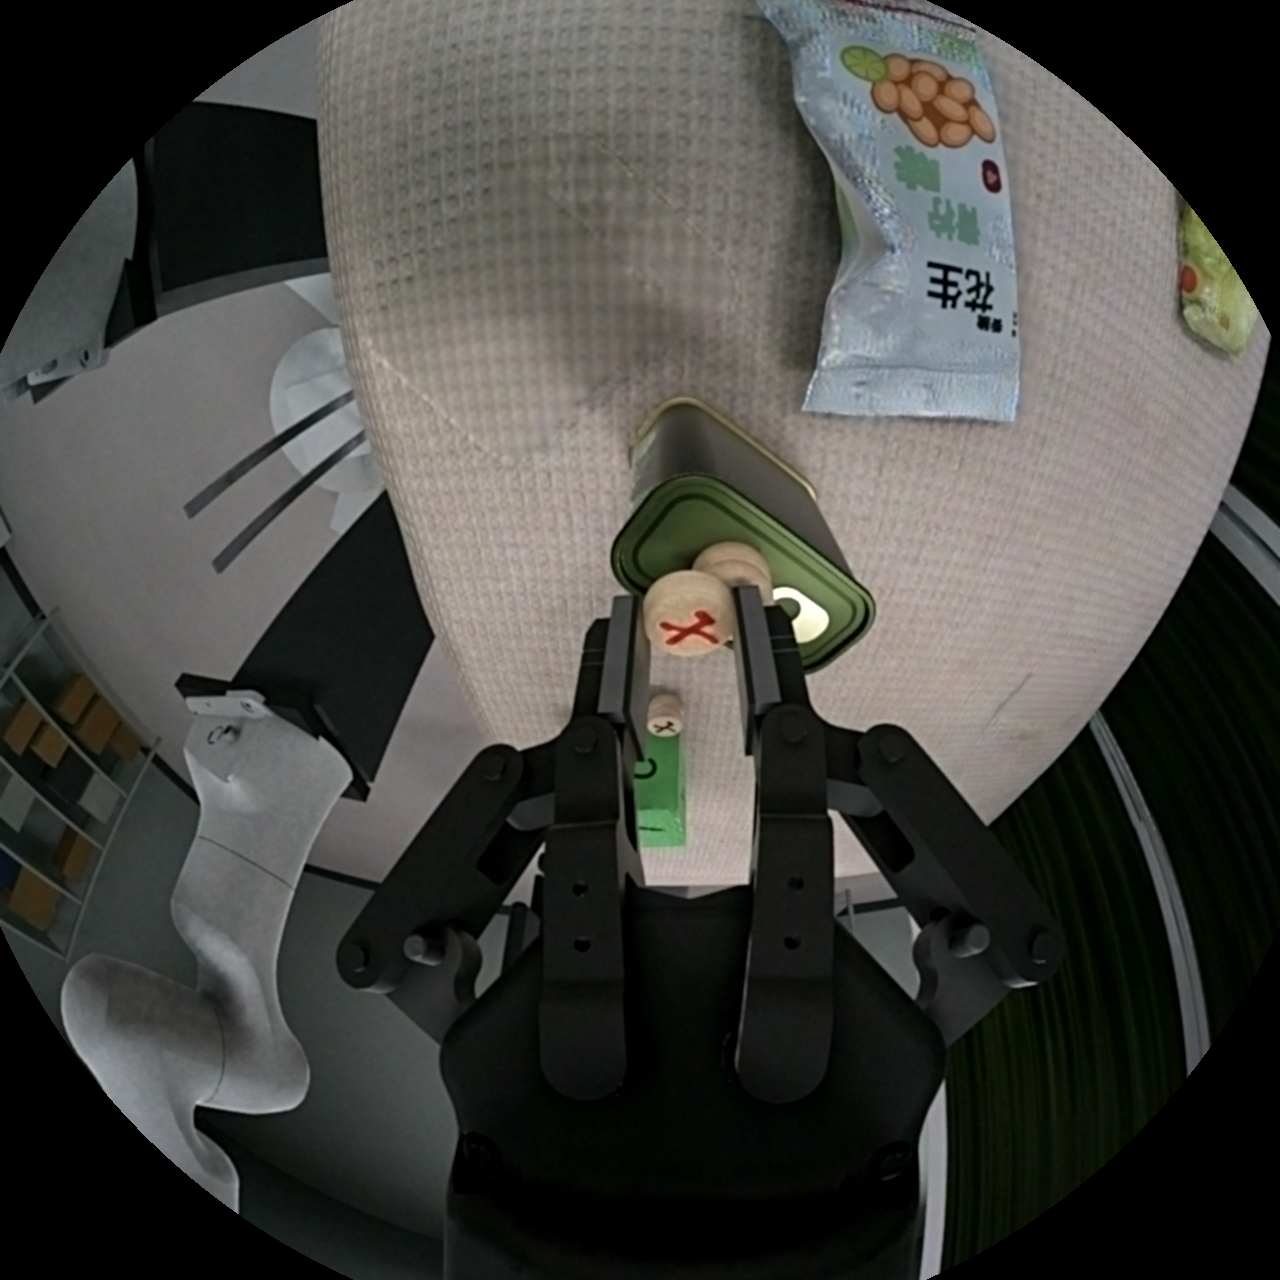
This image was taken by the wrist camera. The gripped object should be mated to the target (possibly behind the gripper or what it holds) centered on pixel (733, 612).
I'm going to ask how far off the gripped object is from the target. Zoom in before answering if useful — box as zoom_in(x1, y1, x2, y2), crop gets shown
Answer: zoom_in(510, 430, 830, 750)
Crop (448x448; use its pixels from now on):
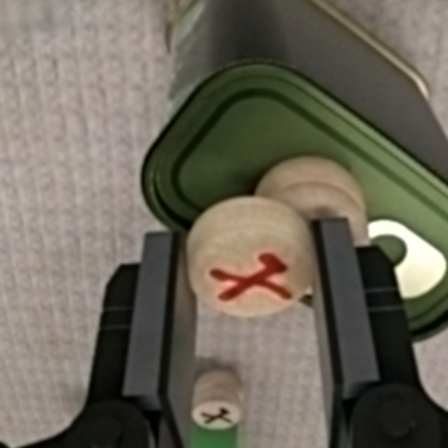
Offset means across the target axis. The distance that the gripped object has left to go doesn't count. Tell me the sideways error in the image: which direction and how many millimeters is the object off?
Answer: Left, 12 mm
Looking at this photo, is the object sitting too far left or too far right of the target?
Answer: It's sitting too far left.
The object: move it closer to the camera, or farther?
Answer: Farther
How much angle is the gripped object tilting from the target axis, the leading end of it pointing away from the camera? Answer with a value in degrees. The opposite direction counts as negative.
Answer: -4.9
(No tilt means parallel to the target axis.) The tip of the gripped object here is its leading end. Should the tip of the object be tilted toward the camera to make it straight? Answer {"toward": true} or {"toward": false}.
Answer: {"toward": false}
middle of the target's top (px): (313, 254)
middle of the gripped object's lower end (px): (249, 240)
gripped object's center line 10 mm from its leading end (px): (251, 277)
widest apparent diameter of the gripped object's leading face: 121 px
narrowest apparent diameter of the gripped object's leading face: 88 px
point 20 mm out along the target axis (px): (324, 326)
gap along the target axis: 2 mm
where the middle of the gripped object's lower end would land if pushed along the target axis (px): (249, 234)
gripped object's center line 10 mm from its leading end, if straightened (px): (251, 274)
